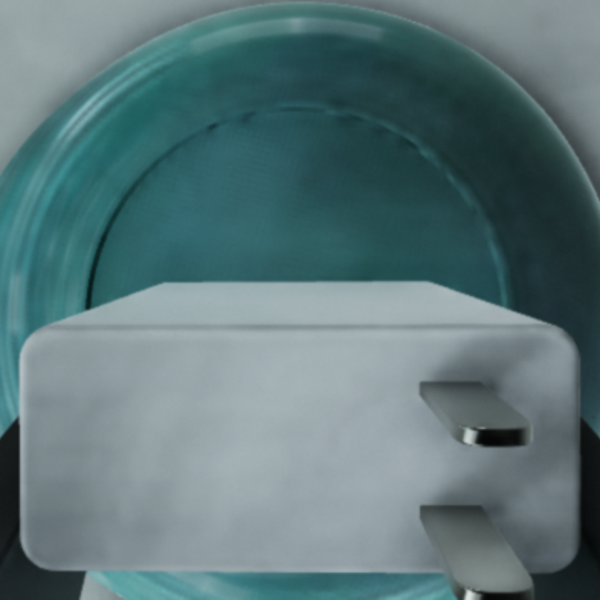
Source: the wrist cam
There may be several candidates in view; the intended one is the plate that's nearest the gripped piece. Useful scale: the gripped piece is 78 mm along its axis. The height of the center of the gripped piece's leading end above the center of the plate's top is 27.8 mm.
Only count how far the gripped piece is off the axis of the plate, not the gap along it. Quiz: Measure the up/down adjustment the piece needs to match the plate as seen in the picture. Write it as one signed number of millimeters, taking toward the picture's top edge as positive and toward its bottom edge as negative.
+6.0 mm
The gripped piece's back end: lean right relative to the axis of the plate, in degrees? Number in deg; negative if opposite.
1
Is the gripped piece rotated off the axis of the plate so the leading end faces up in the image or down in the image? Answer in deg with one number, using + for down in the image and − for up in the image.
-5
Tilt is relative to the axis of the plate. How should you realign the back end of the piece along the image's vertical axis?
Tilt it up
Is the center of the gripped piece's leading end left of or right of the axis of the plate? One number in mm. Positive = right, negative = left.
-0.1
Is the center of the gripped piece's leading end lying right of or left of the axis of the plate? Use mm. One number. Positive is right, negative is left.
-0.1
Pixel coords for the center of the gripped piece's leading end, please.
(296, 346)
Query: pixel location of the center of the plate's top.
(298, 312)
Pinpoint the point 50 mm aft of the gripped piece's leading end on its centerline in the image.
(297, 417)
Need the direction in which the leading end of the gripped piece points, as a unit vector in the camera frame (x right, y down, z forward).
[0.02, 0.00, 1.00]
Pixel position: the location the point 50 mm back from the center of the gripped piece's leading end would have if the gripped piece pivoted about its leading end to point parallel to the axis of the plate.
(291, 378)
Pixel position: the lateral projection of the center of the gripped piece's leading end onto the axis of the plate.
(297, 316)
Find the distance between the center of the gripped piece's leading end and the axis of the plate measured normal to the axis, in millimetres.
6.0 mm
